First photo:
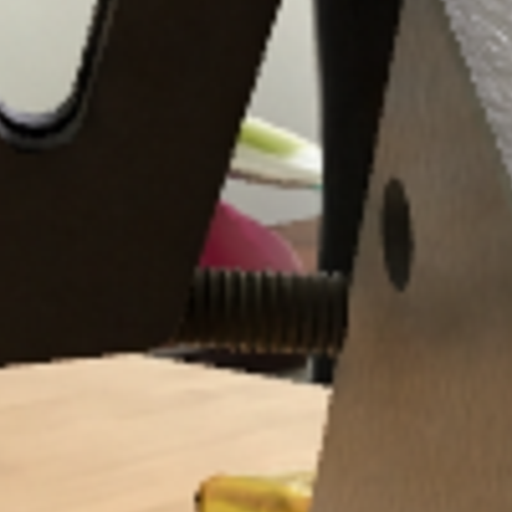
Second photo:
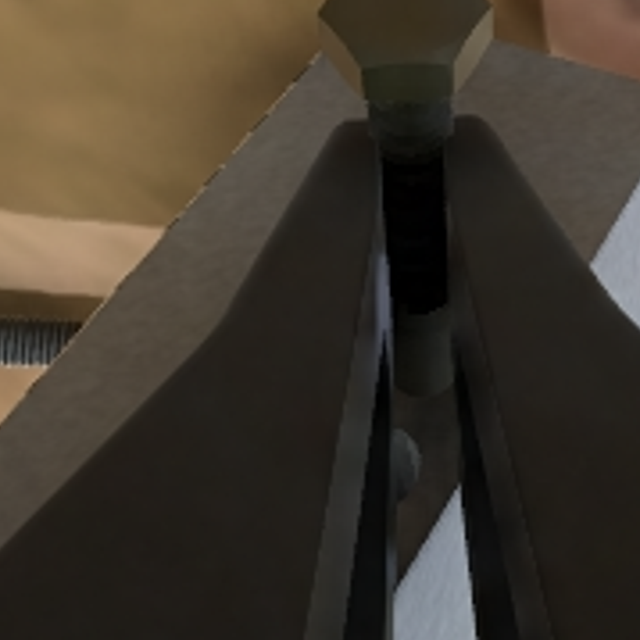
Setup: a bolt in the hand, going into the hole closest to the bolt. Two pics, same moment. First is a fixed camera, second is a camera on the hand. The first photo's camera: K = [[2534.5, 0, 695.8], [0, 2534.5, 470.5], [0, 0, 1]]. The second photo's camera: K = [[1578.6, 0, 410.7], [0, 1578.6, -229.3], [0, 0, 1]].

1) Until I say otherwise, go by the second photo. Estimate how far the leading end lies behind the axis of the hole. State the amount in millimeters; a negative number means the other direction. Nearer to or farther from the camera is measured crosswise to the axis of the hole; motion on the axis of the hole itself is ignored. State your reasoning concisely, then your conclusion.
The second photo: leading end at [423, 367], hole at [369, 468]
The first photo: leading end at [342, 315], hole at [396, 234]
Let g be the gap along the axis, d the offset away from the second photo's camera, and s the offset to the right in the second photo
s ≈ 6.1 mm
In the second photo it looks 5.8 mm out along the axis: 0.59 g + 0.81 d - 0.03 s = 5.8
In the first photo it looks 4.1 mm out along the axis: 0.96 g + 0.27 s = 4.1
Solving: g = 2.6 mm, d = 5.5 mm
=> 5.5
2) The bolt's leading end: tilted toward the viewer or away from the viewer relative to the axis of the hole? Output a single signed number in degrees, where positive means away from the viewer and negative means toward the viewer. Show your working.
Leading end at [423, 367]
30 mm back along its center line: [410, 117]
If it were straight, that would be at [356, 93]
The difference has a component of 34.3 px toward the viewer
At about 9.97 px/mm, that's 34.3 / 9.97 = 3.4 mm
Its rear end leans asin(3.4 / 30) = 7° that way, so its leading end points away from the viewer
=> 7
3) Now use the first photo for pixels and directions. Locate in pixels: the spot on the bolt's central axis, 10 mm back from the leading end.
[198, 307]
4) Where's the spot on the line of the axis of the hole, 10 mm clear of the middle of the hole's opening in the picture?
[251, 240]
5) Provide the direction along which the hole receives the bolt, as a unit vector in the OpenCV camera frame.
[0.92, -0.08, 0.37]
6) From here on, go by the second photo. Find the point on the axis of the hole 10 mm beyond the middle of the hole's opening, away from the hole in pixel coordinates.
[346, 386]
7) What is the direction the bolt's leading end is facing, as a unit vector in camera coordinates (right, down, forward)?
[0.03, 0.80, 0.60]
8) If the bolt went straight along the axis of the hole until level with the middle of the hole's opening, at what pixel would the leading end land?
[428, 387]
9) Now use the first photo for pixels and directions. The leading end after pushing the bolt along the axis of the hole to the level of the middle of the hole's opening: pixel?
[378, 313]
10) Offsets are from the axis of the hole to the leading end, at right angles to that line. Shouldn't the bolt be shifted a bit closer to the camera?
Yes
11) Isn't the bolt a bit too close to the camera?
No
